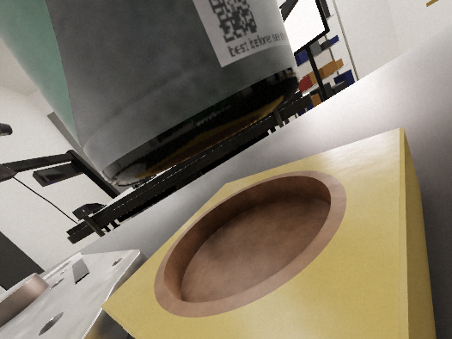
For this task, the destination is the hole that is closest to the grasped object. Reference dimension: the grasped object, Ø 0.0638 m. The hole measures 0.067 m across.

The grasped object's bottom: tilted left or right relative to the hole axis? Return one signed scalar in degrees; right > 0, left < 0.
-4.0
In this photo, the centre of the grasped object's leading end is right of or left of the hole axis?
Right
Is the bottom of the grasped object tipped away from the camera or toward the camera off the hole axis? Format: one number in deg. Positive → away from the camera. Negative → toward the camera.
1.6
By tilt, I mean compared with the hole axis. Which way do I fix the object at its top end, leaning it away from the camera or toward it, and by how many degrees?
Away from the camera, 1.6°
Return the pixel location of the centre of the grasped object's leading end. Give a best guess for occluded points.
[206, 142]
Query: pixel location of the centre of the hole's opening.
[237, 224]
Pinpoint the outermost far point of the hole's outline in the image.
[225, 200]
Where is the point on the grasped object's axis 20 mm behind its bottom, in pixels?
[174, 79]
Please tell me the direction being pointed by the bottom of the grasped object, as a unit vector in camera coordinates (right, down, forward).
[0.45, 0.83, 0.34]
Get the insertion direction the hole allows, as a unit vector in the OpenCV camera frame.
[0.51, 0.80, 0.31]
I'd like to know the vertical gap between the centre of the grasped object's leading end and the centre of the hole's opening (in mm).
31.8
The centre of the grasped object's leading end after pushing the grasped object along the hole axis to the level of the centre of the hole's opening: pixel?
[251, 217]
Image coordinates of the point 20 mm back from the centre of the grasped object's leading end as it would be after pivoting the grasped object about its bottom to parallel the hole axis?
[170, 82]
